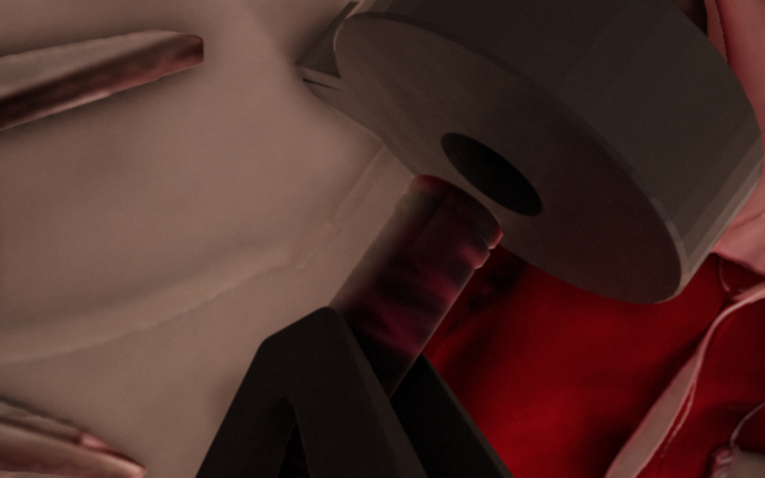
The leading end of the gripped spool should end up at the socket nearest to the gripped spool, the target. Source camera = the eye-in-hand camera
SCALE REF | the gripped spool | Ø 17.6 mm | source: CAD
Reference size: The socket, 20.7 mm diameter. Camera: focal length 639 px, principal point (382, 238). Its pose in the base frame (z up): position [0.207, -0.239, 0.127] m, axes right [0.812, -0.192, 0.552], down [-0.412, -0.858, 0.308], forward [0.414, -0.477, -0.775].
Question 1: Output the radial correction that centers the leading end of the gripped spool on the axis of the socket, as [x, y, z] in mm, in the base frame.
[0.0, 0.1, 1.6]
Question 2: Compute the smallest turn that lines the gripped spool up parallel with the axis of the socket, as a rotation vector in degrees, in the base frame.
[1, -2, -4]
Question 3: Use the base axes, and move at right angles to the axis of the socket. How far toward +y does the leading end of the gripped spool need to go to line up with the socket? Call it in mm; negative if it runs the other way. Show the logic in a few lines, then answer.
Move to the right ≈ 1.0 mm, along [0.35, -0.66, 0.67]
Move further from the camera ≈ -1.2 mm, along [0.31, -0.59, -0.74]
y: 1.0 × -0.66 + -1.2 × -0.59 = 0.0 mm
Final answer: 0.0
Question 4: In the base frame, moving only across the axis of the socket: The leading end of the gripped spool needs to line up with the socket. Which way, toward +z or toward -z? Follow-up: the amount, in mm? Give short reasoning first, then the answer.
Move to the right ≈ 1.0 mm, along [0.35, -0.66, 0.67]
Move further from the camera ≈ -1.2 mm, along [0.31, -0.59, -0.74]
z: 1.0 × 0.67 + -1.2 × -0.74 = 1.6 mm
Final answer: +z, 1.6 mm
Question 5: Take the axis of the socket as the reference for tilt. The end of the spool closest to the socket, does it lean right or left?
It leans left.
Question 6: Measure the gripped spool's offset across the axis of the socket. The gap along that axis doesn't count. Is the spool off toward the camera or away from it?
away
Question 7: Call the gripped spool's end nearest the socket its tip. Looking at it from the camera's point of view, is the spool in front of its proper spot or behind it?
behind
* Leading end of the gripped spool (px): (460, 202)
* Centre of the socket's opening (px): (490, 175)
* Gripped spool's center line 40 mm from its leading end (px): (321, 405)
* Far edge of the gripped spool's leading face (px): (452, 212)
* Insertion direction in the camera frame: [0.63, -0.76, 0.14]
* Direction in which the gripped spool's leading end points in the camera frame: [0.57, -0.81, 0.14]
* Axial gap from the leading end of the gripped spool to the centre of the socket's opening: 6.4 mm
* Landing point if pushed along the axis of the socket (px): (483, 173)
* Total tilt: 5°
